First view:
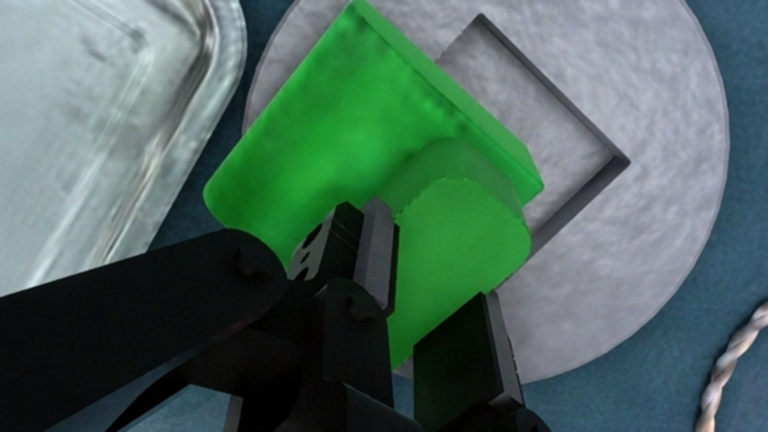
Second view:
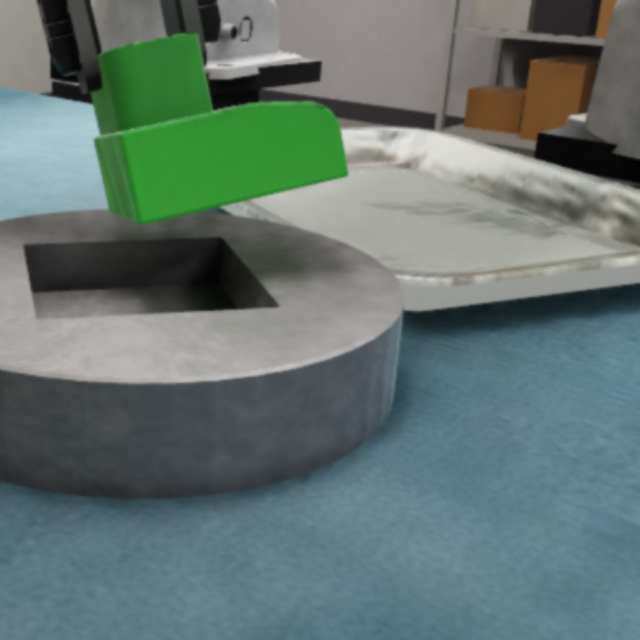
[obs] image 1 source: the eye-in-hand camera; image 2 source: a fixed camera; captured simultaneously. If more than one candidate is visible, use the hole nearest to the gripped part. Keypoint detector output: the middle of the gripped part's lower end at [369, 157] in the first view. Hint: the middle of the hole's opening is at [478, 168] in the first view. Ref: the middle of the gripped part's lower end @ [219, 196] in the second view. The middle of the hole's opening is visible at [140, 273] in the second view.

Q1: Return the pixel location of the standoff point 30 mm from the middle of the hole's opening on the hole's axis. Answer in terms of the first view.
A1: [490, 184]
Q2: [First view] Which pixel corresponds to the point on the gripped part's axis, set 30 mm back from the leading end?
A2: [361, 206]
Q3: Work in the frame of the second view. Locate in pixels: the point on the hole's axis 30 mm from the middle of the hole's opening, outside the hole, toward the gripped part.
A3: [141, 174]
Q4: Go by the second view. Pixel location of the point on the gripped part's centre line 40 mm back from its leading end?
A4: [193, 68]
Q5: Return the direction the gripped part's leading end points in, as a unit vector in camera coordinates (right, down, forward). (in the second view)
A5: [0.21, 0.95, 0.21]
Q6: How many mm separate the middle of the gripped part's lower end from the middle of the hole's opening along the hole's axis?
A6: 18.2 mm
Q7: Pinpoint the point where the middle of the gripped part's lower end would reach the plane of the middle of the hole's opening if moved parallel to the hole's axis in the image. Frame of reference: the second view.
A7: [217, 251]
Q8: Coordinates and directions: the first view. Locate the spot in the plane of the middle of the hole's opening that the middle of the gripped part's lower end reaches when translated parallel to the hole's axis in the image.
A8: [374, 151]
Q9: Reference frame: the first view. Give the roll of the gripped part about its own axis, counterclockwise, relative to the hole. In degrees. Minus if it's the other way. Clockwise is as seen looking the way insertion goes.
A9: 1
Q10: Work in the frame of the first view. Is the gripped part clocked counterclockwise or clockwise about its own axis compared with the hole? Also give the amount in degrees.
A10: counterclockwise, 1°
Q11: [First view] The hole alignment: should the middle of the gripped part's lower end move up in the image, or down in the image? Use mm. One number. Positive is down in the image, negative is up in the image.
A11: 5.5
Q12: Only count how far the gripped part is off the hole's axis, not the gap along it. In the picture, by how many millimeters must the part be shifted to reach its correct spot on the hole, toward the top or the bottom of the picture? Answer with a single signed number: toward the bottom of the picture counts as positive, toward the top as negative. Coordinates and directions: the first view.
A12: +5.5 mm
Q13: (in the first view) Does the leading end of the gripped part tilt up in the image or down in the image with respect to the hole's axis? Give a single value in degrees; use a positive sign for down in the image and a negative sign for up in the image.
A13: -16
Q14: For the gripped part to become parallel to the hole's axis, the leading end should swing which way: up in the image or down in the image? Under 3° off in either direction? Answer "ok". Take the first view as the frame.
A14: down
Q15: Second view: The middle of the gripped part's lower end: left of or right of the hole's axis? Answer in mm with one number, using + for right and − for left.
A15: 23.7
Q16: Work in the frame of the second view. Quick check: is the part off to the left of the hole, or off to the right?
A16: It's off to the right.
